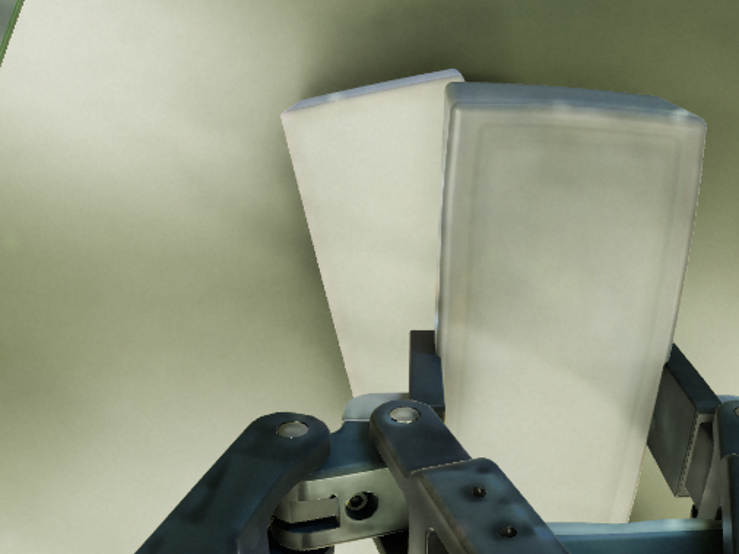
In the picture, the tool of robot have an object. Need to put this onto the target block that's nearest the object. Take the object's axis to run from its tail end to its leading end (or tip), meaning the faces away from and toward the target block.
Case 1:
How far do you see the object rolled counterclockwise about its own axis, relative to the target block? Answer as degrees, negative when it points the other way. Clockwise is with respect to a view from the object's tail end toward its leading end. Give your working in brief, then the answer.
Across its leading end, its midline runs from (433, 336) to (626, 342)
Matched to the target block, that would run from (434, 355) to (627, 323)
So it's rolled about 13° clockwise
Answer: -13

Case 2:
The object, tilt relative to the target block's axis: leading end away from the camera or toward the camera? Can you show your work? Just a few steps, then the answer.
If it were straight, the object would be seen about 27° from end-on
It's seen about 29° from end-on
Its tail end leans 29 - 27 = 2° away from the camera, so its leading end points toward the camera
Answer: toward

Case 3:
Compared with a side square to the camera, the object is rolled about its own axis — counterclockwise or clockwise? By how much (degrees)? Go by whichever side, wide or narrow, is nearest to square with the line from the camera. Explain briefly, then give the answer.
Across its leading end, its midline runs from (433, 336) to (626, 342)
Square to the camera, that would run from (438, 367) to (625, 310)
So it's rolled about 21° clockwise
Answer: clockwise, 21°
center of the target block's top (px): (416, 311)
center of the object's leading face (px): (532, 339)
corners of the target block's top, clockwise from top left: (279, 114), (464, 76), (527, 473), (377, 496)
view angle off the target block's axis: 23°
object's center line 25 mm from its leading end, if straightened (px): (547, 388)
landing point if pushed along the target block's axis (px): (519, 302)
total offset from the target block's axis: 29.3 mm
